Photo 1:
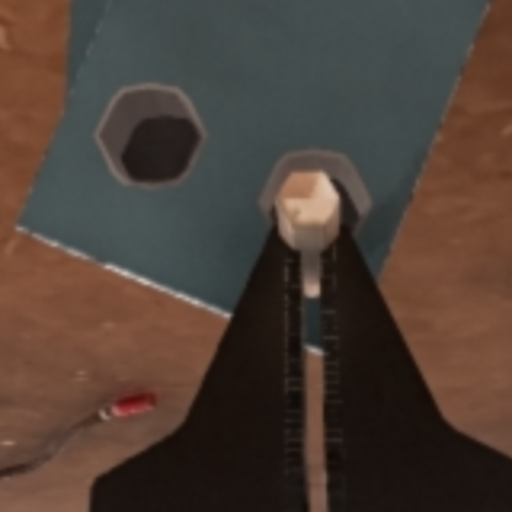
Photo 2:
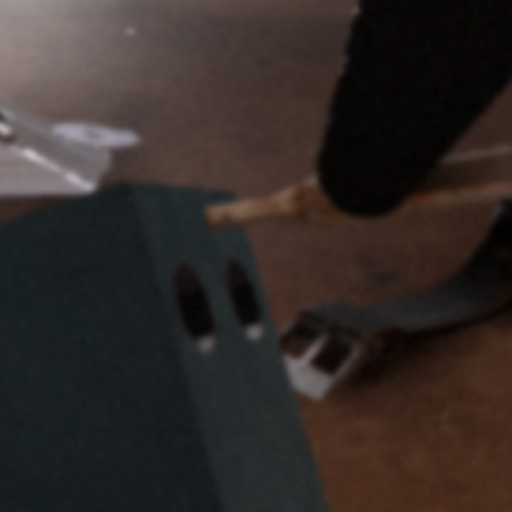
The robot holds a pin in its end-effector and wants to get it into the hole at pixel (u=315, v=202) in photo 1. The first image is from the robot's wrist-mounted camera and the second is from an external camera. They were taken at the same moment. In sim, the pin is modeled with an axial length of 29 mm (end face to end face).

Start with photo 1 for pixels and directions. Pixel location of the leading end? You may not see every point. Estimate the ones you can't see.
(312, 284)
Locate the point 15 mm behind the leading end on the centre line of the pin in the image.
(310, 244)
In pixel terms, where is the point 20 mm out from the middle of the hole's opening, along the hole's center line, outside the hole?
(316, 178)
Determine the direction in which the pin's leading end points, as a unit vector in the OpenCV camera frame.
[-0.02, 0.22, 0.97]
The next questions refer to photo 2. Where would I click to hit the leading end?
(208, 219)
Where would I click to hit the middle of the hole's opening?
(194, 307)
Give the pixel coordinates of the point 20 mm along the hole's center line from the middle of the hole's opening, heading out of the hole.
(394, 244)
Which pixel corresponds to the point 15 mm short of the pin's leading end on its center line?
(367, 193)
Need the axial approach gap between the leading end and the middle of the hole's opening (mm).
4.6
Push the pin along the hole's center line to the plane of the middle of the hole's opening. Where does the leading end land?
(164, 234)
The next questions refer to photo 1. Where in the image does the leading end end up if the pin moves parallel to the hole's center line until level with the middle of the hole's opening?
(312, 286)
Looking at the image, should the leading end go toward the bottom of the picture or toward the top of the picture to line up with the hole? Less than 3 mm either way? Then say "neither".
up
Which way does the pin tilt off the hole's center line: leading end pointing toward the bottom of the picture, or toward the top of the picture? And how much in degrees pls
10° down
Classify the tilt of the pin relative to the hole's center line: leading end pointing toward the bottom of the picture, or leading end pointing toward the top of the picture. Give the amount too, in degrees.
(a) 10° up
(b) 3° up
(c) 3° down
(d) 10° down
d
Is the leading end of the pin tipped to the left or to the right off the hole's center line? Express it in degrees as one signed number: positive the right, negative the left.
+1
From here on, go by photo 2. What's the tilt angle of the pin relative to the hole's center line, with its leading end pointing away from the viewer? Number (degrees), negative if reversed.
-4
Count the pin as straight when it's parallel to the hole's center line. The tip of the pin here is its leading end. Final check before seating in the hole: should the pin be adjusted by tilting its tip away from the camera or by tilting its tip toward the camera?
It should be adjusted by tilting its tip 4° away from the camera.
